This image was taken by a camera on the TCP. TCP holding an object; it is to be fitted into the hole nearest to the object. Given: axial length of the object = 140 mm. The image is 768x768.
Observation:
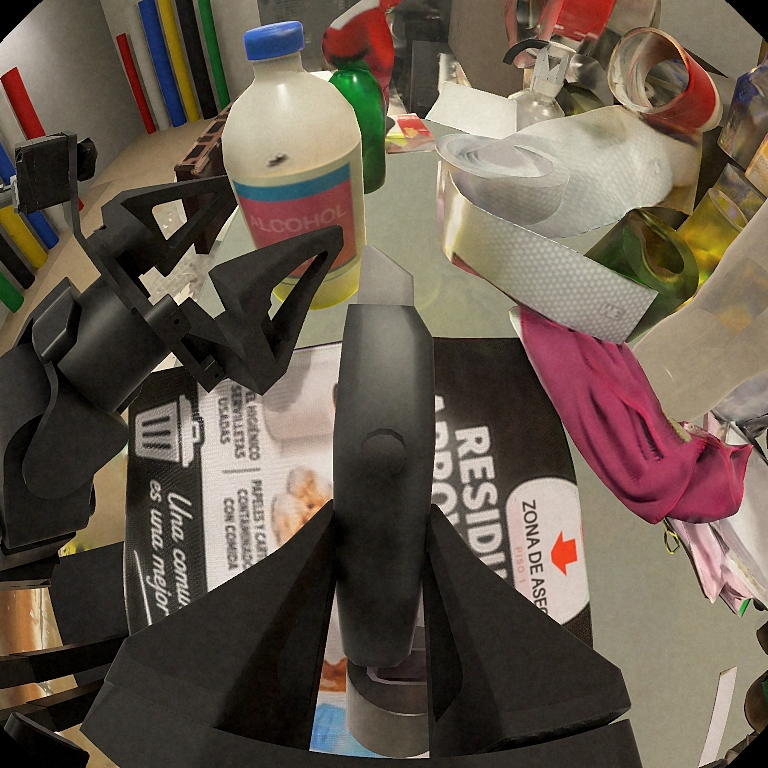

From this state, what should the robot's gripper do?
Move the object 13 mm right and 2 mm toward the camera. Then guide it straight in.

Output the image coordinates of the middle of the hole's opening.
(409, 665)

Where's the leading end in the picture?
(375, 657)

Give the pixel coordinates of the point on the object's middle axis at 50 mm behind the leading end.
(380, 559)

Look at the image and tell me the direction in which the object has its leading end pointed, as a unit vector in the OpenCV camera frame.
[-0.04, 0.99, 0.13]

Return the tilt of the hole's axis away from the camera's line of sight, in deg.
37°

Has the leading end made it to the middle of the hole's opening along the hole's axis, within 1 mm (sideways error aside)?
yes

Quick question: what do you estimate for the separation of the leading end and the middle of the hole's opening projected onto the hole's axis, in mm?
0 mm

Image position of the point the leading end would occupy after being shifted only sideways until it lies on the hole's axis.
(409, 664)

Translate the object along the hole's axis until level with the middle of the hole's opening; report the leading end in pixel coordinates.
(375, 658)
